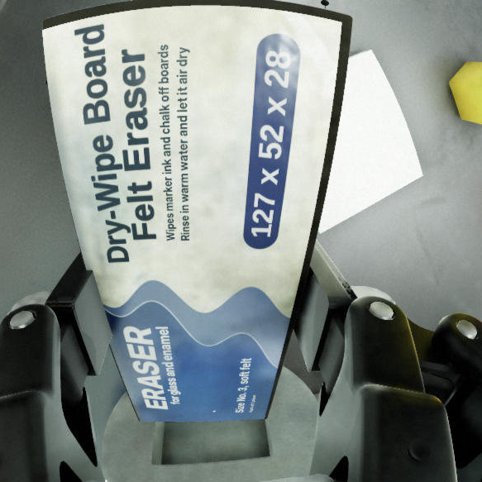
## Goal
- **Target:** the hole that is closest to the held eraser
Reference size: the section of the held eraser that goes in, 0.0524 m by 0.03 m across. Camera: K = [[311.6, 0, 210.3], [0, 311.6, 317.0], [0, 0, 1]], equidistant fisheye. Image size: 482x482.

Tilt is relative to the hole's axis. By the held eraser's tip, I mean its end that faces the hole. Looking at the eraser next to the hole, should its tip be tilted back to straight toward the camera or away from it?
Its tip should be tilted back toward the camera.
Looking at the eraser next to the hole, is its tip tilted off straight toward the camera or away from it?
Its tip is tilted off away from the camera.
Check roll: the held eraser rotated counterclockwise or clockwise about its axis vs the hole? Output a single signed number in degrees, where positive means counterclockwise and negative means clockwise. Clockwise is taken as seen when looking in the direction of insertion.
0
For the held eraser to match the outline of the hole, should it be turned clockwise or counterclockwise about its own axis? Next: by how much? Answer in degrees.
0 deg
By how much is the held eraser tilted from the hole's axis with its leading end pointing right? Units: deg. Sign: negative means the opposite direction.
-6
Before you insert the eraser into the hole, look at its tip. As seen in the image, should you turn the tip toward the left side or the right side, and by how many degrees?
The right side, 6 degrees
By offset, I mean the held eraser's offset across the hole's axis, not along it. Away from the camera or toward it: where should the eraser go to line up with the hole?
Toward it
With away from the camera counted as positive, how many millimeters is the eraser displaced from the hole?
1 mm
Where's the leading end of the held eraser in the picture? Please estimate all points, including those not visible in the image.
(203, 391)
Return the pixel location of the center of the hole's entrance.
(210, 430)
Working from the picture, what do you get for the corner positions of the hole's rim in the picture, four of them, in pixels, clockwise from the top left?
(156, 405), (264, 395), (274, 455), (151, 465)
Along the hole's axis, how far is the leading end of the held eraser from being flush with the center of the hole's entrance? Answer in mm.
31 mm
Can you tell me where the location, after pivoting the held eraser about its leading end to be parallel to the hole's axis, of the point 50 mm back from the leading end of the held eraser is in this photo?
(181, 292)
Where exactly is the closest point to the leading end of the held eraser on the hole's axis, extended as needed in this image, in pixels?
(202, 393)
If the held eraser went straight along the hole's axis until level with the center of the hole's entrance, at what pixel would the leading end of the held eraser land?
(211, 428)
